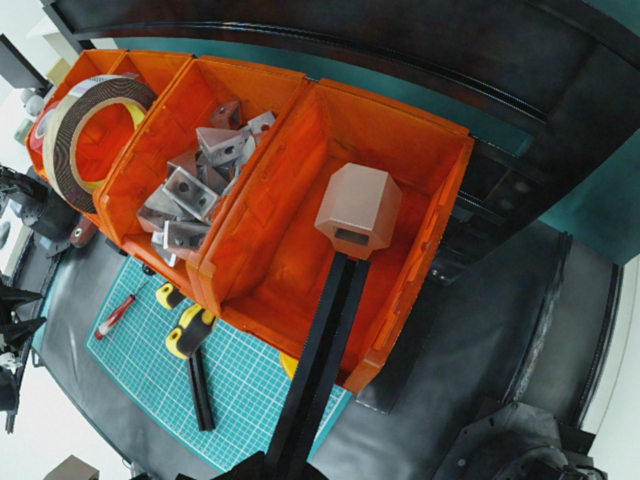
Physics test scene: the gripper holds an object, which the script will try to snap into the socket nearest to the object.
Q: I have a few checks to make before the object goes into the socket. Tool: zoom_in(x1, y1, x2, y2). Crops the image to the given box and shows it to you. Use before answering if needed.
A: zoom_in(230, 180, 450, 400)
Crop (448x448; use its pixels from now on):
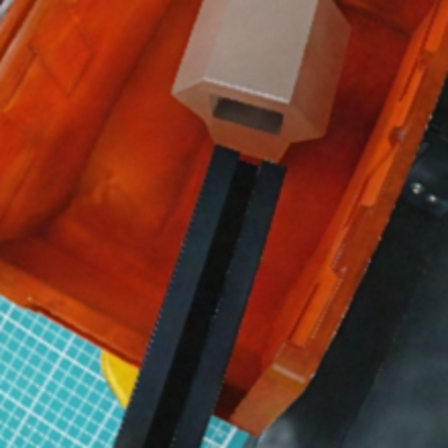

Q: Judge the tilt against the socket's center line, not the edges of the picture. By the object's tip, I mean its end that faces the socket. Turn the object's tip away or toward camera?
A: toward

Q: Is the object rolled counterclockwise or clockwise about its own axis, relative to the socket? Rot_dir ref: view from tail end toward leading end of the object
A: clockwise
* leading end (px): (246, 166)
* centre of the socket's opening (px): (246, 115)
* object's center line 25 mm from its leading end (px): (219, 252)
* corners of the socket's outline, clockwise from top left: (208, 92), (283, 113), (279, 136), (212, 117)
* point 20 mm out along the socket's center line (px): (225, 181)
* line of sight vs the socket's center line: 72.4°
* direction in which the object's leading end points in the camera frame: [0.31, -0.88, 0.36]
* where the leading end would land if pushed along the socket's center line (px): (261, 117)
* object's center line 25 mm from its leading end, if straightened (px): (218, 253)
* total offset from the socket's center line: 5 mm
